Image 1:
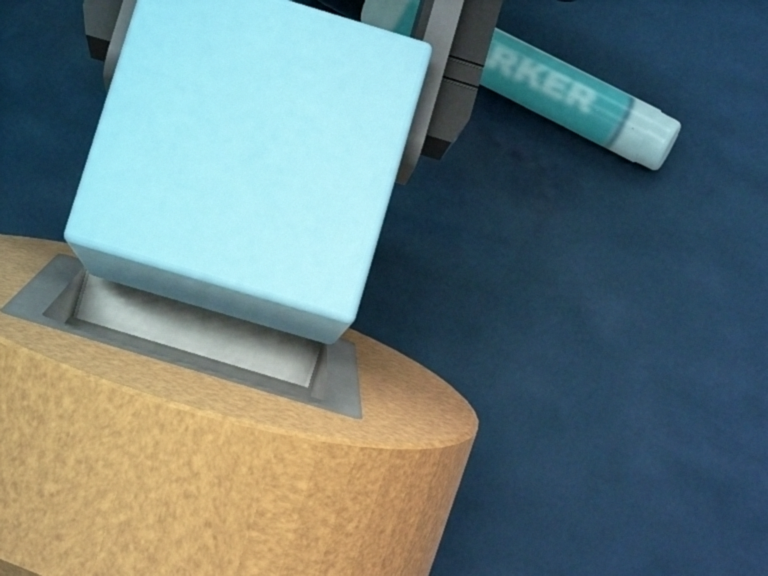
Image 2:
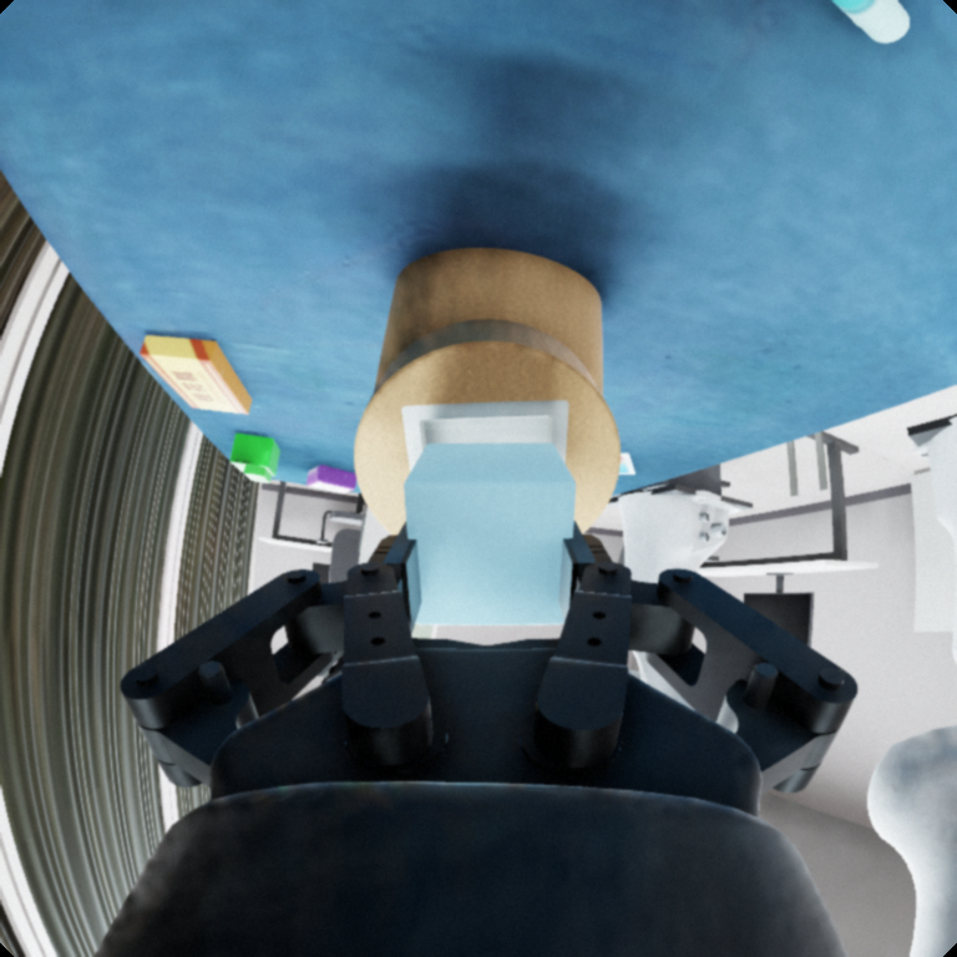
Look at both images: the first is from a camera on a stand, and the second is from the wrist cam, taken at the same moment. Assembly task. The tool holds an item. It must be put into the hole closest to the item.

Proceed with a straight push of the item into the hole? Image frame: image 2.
Not yet. Swing the item's back end 17° away from the viewer, pivoting on its leading end. Shift the item 1 mm to the left and 9 mm toward the viewer. Then push it straight in.

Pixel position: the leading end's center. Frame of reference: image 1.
[209, 297]

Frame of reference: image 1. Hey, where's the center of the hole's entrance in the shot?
[196, 328]

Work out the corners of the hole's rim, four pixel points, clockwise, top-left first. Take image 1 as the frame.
[84, 266], [326, 339], [327, 401], [40, 315]

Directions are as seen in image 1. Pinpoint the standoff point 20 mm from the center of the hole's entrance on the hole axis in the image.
[227, 227]

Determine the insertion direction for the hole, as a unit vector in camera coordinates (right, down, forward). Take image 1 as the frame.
[-0.30, 0.94, 0.16]

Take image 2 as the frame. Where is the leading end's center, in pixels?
[490, 502]

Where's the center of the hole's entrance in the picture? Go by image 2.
[487, 473]

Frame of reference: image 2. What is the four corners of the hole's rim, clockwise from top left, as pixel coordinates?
[418, 420], [552, 415], [547, 519], [432, 523]

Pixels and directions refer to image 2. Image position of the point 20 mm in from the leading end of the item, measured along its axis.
[490, 522]

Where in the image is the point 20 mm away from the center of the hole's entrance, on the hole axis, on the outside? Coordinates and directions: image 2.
[488, 503]

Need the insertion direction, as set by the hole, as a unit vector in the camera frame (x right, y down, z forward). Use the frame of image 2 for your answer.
[0.01, -0.56, 0.83]

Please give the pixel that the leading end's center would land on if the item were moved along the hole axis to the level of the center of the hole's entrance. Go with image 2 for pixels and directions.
[490, 491]

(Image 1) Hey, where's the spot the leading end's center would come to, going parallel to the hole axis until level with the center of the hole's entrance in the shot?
[196, 339]
